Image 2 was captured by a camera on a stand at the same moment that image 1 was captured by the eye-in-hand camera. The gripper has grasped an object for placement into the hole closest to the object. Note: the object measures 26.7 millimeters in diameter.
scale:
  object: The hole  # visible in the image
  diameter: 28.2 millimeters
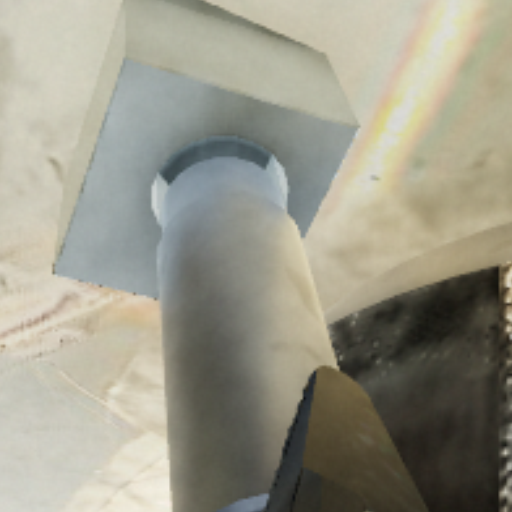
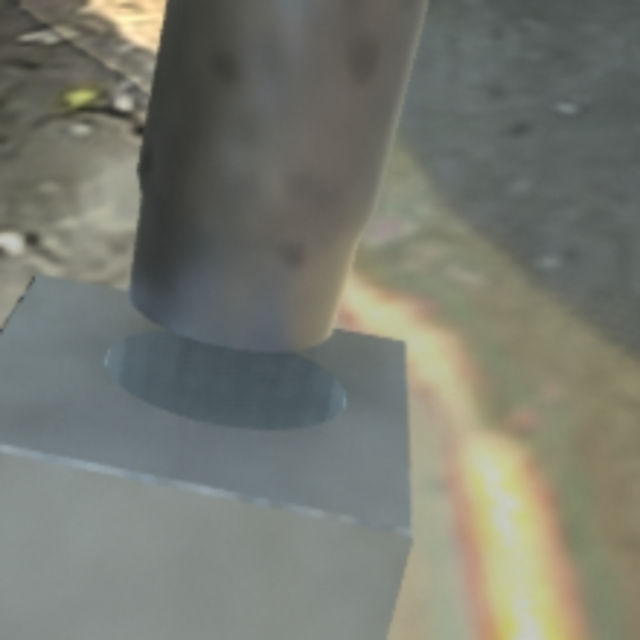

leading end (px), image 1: [222, 208]
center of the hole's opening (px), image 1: [220, 196]
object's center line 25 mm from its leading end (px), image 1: [235, 288]
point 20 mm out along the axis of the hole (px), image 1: [229, 252]
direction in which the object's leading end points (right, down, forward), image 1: [-0.07, -0.56, 0.82]
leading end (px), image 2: [230, 308]
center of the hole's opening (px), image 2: [224, 376]
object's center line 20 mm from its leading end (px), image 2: [265, 143]
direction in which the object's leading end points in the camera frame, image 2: [-0.11, 0.89, 0.45]
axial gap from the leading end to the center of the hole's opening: 7.8 mm
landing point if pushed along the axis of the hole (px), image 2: [218, 369]
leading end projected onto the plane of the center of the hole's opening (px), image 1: [218, 188]
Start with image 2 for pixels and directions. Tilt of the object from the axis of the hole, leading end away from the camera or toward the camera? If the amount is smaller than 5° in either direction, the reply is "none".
none
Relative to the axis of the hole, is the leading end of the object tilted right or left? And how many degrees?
left, 1°
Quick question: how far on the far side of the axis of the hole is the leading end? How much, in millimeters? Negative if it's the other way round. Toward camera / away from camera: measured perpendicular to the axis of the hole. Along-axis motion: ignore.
1.9
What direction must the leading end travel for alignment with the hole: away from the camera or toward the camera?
toward
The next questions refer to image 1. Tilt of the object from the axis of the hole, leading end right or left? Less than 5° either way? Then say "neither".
neither
